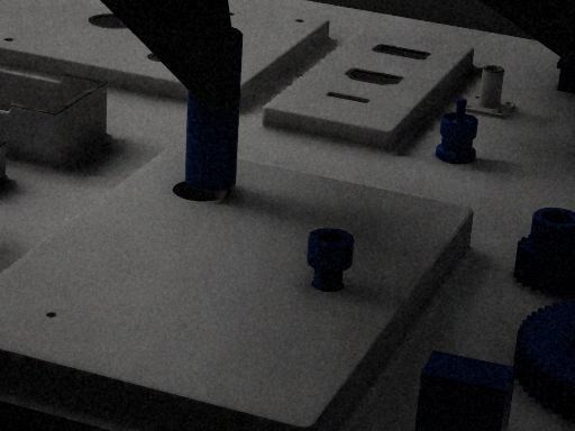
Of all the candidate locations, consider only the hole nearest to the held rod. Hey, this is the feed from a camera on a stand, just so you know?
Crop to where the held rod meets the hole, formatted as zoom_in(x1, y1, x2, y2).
zoom_in(170, 100, 290, 220)
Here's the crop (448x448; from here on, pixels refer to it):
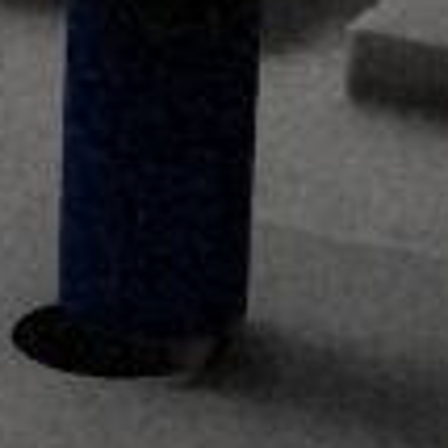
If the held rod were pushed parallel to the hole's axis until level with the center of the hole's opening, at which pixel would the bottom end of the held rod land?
(150, 335)
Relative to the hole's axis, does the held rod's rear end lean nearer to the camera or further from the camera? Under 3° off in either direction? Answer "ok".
ok
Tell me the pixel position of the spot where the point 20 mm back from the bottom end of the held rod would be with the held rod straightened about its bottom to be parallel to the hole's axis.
(164, 83)
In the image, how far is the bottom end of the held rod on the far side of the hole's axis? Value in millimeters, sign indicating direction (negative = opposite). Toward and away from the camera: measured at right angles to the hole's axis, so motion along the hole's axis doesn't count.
1
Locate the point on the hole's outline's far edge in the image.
(115, 298)
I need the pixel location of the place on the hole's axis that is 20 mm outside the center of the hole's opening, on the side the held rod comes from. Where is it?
(124, 115)
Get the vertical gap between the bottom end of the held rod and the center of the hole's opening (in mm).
3 mm
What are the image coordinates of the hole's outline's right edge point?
(213, 342)
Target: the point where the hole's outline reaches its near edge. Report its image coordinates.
(110, 377)
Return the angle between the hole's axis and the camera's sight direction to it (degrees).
67.0°
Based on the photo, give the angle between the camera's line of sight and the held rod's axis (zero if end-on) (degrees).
66.8°
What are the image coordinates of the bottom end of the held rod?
(152, 305)
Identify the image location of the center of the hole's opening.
(113, 337)
